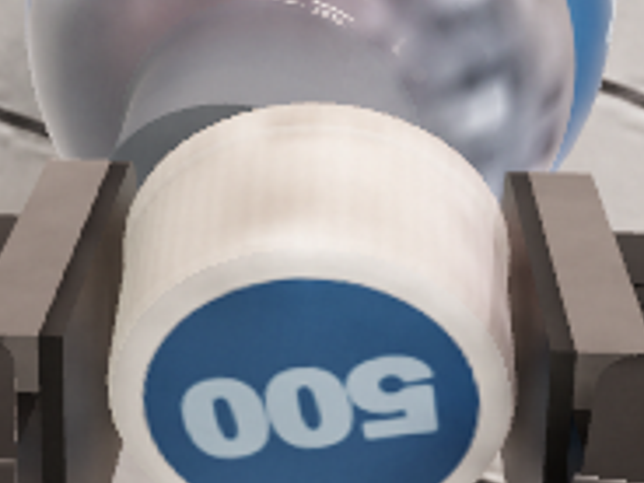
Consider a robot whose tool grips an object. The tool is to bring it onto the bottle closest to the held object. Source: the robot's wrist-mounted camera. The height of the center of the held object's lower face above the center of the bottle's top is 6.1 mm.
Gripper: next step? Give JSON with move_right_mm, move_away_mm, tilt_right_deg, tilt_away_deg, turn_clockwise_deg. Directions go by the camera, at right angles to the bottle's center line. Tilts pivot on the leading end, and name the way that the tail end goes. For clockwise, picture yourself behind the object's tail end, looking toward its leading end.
{"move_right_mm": -6.9, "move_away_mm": 3.8, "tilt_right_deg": -9, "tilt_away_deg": -8, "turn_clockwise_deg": 0}
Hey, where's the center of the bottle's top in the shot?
[234, 238]
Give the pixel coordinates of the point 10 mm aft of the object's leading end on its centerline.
[312, 343]
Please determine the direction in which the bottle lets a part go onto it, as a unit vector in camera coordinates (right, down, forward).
[0.16, -0.41, 0.90]
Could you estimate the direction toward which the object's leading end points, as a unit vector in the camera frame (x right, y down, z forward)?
[0.04, -0.56, 0.82]
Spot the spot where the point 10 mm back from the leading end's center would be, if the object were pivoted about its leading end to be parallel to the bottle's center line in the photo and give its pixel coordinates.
[298, 324]
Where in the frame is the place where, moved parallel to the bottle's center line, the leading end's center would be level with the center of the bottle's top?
[325, 225]
